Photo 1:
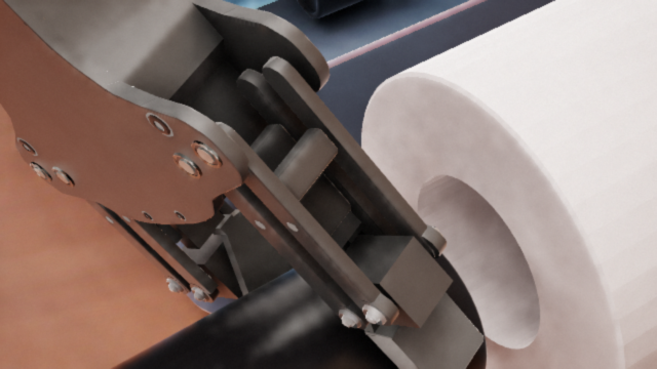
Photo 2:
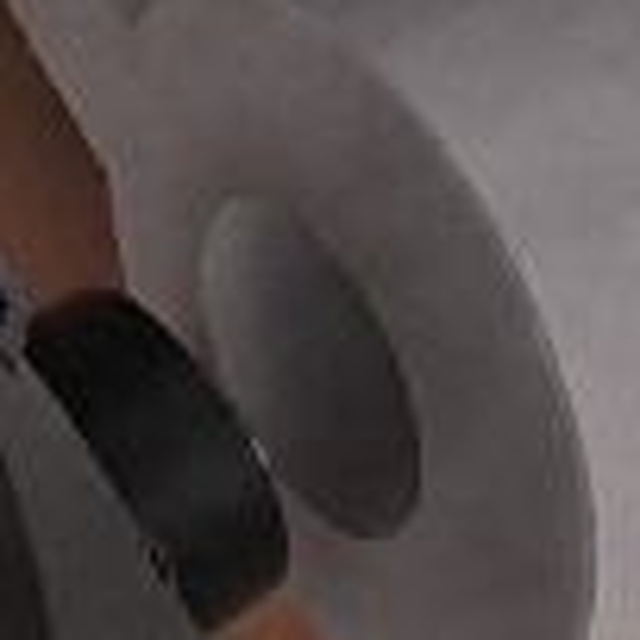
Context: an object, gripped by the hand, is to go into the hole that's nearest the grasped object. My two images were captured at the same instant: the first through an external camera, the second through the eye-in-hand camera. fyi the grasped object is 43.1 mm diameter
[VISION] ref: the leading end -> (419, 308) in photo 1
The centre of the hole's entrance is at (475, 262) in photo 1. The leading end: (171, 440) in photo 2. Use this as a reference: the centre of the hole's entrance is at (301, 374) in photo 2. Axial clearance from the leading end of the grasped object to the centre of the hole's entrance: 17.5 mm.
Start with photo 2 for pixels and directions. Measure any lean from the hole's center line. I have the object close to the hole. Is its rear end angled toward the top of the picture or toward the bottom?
Bottom

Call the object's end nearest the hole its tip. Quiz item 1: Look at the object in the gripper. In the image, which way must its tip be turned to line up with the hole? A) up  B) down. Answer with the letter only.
B

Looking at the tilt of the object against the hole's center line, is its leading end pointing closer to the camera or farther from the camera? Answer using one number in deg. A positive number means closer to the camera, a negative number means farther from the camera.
0

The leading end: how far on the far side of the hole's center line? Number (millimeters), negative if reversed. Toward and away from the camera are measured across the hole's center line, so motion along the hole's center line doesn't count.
+3
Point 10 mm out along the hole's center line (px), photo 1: (440, 282)
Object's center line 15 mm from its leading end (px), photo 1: (367, 338)
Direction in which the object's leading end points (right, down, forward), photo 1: [0.79, -0.38, 0.49]
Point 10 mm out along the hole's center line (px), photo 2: (231, 408)
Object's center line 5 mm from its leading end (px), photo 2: (137, 463)
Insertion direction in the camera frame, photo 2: [0.87, -0.41, 0.29]
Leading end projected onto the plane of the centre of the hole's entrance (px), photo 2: (293, 381)
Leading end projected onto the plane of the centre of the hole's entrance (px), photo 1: (481, 273)
